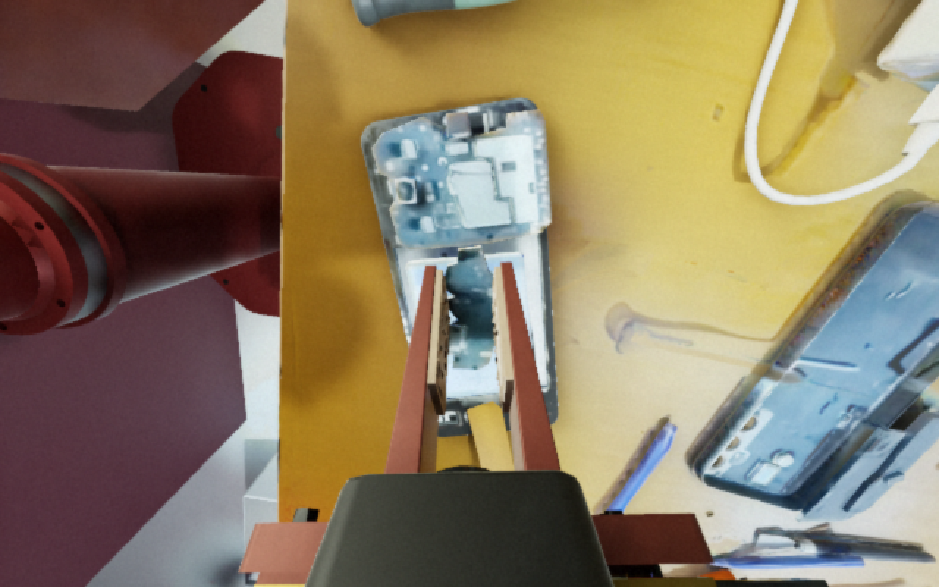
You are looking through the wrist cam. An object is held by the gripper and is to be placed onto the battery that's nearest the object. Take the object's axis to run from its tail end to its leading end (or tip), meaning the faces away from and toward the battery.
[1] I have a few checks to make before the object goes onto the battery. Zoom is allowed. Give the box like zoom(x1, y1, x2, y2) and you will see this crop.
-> zoom(280, 0, 810, 530)
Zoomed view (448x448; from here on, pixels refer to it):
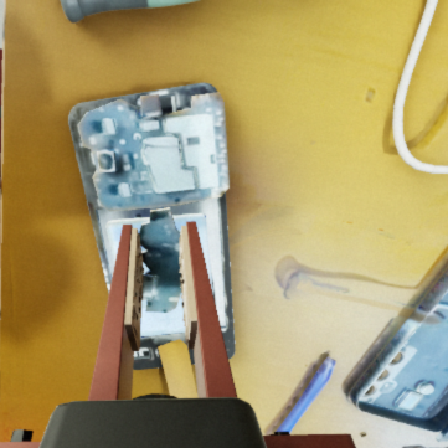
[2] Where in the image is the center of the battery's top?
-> (164, 279)
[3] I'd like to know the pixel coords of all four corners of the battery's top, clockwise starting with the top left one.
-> (104, 222), (205, 208), (217, 329), (130, 339)
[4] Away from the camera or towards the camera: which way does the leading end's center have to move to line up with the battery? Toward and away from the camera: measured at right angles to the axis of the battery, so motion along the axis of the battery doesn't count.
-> away
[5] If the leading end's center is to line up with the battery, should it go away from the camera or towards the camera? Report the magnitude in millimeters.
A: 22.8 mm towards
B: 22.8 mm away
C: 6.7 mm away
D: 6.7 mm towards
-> B
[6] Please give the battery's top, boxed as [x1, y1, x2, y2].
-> [104, 208, 217, 339]
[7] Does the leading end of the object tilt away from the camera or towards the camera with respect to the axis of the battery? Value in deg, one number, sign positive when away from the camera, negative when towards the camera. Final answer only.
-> -1
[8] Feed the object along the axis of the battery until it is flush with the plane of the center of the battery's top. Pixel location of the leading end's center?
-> (163, 242)
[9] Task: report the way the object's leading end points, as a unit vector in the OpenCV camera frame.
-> [0.01, -0.35, 0.94]
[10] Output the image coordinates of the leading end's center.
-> (163, 262)
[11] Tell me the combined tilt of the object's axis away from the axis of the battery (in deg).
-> 1
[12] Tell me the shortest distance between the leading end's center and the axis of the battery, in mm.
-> 22.8
